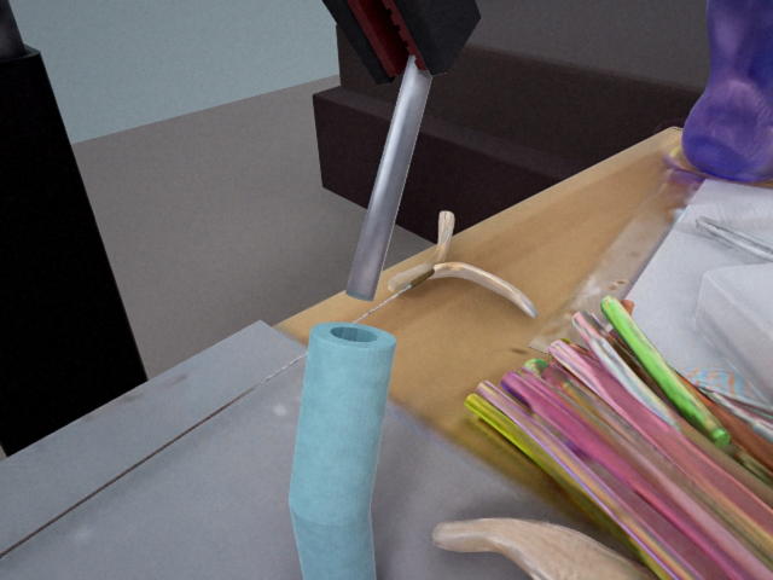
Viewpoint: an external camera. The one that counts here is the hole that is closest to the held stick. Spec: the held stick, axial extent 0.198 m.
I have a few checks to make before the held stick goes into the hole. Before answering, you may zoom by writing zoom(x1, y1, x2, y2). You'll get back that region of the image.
zoom(210, 160, 450, 400)
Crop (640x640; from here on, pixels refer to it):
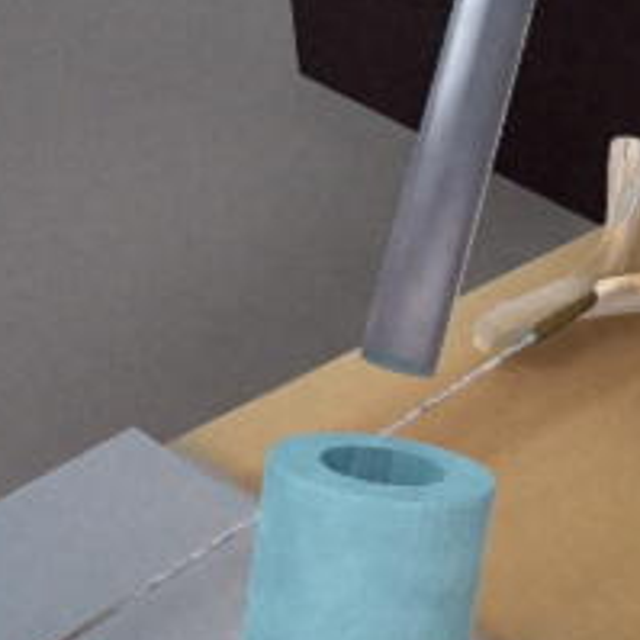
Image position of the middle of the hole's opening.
(382,465)
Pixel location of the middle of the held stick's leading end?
(397,366)
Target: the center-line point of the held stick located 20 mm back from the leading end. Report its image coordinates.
(454,152)
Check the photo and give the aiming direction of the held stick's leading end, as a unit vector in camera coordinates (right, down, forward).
[-0.24, 0.95, -0.20]
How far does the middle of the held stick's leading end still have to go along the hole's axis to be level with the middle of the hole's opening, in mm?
9.1 mm
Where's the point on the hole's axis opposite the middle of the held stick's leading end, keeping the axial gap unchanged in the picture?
(397,365)
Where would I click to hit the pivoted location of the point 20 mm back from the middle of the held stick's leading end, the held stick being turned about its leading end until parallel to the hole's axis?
(431,136)
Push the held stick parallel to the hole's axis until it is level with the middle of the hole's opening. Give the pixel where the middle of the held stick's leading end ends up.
(383,466)
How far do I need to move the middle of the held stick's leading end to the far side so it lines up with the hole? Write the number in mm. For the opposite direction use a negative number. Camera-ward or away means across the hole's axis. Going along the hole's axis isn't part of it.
+0.3
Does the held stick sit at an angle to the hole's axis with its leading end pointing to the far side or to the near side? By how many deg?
23° to the near side
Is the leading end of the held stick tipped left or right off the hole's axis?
Left
